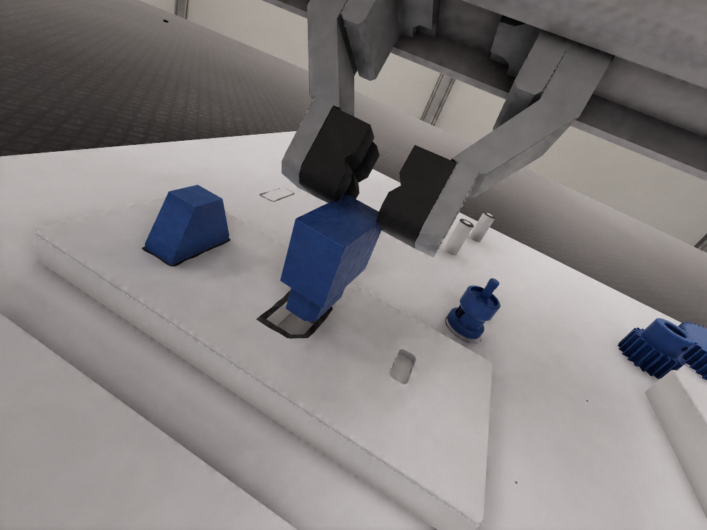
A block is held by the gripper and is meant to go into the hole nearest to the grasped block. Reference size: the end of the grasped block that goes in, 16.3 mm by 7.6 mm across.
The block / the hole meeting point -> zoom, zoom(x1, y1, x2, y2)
zoom(230, 200, 420, 390)
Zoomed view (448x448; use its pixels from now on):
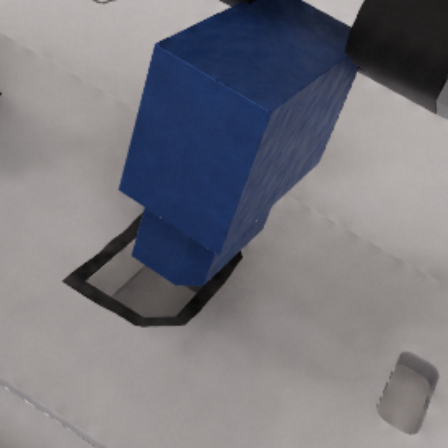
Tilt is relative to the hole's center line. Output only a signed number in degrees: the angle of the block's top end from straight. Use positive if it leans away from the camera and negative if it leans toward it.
-4
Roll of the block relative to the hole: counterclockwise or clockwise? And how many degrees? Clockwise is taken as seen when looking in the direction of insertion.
Clockwise, 4°
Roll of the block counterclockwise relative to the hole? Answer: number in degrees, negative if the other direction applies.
-4
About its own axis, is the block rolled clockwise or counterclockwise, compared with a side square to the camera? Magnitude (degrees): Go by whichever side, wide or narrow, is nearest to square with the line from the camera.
Clockwise, 21°
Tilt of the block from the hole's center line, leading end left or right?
Right
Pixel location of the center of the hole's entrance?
(169, 260)
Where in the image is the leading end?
(205, 237)
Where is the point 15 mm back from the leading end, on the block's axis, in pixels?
(243, 126)
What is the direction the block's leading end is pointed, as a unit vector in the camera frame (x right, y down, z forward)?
[-0.30, 0.77, 0.56]
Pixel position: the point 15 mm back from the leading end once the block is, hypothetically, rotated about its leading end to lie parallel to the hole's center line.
(250, 123)
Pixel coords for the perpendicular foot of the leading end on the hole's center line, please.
(181, 227)
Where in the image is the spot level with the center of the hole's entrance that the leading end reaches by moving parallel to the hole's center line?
(192, 270)
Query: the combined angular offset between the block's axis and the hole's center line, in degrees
4°
